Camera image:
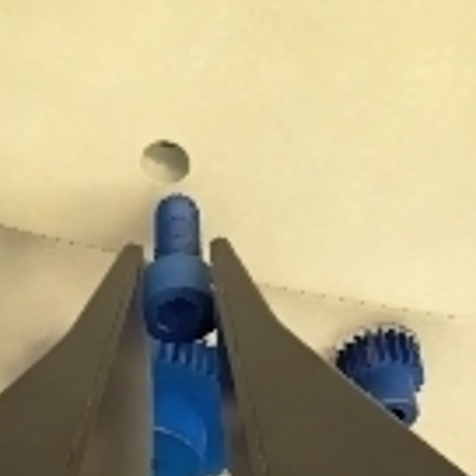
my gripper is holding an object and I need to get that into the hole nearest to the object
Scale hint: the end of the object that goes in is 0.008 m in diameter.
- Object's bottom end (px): [177, 212]
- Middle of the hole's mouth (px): [164, 163]
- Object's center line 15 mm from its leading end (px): [178, 263]
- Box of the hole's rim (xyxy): [140, 141, 189, 184]
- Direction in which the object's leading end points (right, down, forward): [0.01, -0.43, 0.90]
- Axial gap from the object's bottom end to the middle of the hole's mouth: 3 mm
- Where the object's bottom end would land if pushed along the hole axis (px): [178, 204]
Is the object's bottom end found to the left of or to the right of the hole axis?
Right
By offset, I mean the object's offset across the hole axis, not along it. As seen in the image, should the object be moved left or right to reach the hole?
Left
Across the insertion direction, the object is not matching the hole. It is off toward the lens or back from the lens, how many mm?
Back from the lens, 8 mm.
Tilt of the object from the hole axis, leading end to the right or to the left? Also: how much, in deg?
6° left
